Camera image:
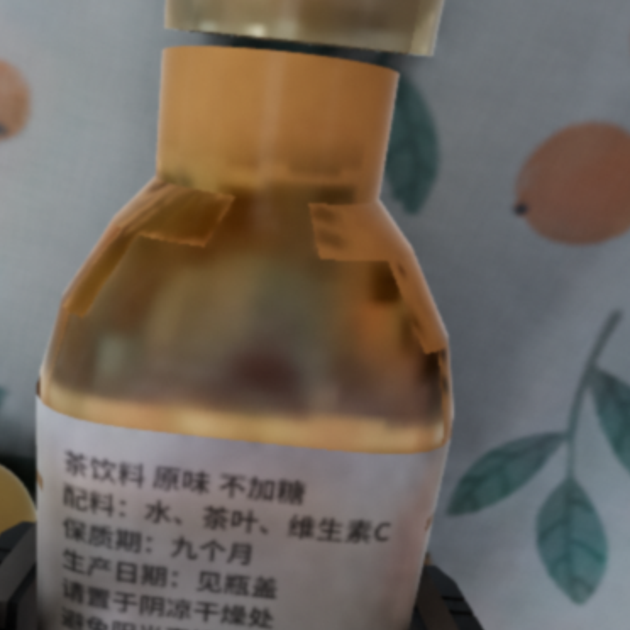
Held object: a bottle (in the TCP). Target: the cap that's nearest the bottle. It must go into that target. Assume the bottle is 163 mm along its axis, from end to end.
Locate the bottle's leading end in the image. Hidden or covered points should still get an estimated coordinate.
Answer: (280, 64)
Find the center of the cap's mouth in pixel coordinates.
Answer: (297, 42)
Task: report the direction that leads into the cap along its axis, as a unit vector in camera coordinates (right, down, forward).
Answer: [0.10, -0.92, -0.38]
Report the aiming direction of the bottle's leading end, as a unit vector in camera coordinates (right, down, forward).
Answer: [0.10, -0.96, -0.28]
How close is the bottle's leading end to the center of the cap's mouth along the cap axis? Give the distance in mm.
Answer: 3.3 mm
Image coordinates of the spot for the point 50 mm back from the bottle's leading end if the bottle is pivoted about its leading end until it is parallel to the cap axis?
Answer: (247, 356)
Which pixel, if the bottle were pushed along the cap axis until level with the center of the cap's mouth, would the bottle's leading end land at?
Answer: (282, 40)
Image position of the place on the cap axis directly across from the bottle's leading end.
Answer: (294, 65)
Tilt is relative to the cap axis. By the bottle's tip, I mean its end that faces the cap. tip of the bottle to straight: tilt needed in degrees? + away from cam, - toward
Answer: -6°
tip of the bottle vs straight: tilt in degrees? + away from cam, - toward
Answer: +6°
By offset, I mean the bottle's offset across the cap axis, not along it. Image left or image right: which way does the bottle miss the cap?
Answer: Image left
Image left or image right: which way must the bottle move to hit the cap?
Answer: Image right
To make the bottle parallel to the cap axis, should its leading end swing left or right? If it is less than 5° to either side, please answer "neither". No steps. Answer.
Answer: neither
